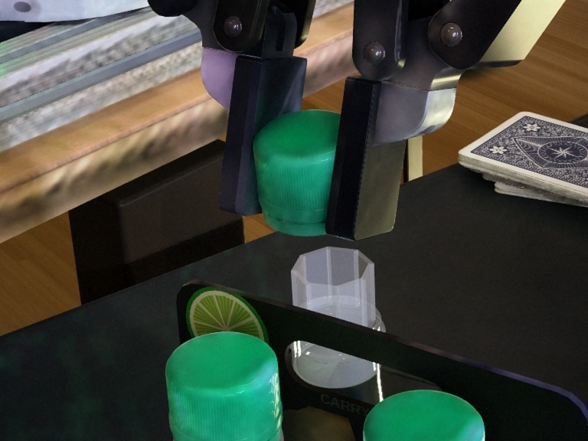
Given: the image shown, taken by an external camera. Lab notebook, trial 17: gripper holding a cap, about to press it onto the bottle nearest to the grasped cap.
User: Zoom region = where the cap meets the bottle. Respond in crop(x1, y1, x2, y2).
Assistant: crop(190, 50, 470, 330)
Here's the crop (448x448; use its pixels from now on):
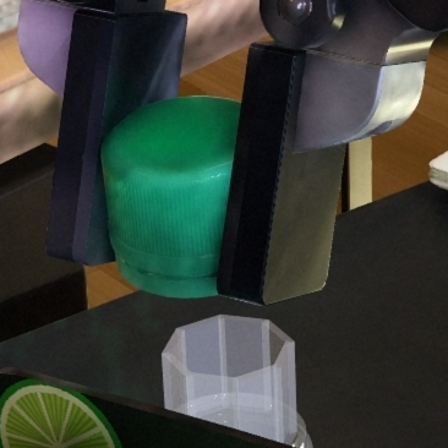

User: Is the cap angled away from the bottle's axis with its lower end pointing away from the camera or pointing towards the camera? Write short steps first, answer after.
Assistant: If it were straight, the cap would be seen about 61° from end-on
It's seen about 58° from end-on
Its top leans 61 - 58 = 3° towards the camera, so its lower end points away from the camera
Answer: away

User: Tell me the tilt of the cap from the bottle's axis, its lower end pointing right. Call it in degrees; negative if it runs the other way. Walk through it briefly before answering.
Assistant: Lower end at (199, 253)
20 mm back along its center line: (186, 138)
If it were straight, that would be at (193, 133)
The difference has a component of 7.5 px left
At about 6.8 px/mm, that's 7.5 / 6.8 = 1.1 mm
Its top leans asin(1.1 / 20) = 3° that way, so its lower end points right
Answer: 3

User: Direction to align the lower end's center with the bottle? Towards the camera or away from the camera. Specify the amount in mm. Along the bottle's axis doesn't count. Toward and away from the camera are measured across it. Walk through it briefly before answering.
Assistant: Lower end at (199, 253), bottle at (228, 347)
Gap along the axis ≈ 20.9 mm
Pushed straight on, it lands at (205, 370)
Its miss has a component of 21.9 px towards the camera
Scale that way ≈ 3.3 px/mm
Offset = 21.9 / 3.3 = 6.6 mm
Answer: away, 6.6 mm
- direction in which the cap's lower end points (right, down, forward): [0.10, 0.84, 0.53]
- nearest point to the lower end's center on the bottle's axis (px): (223, 231)
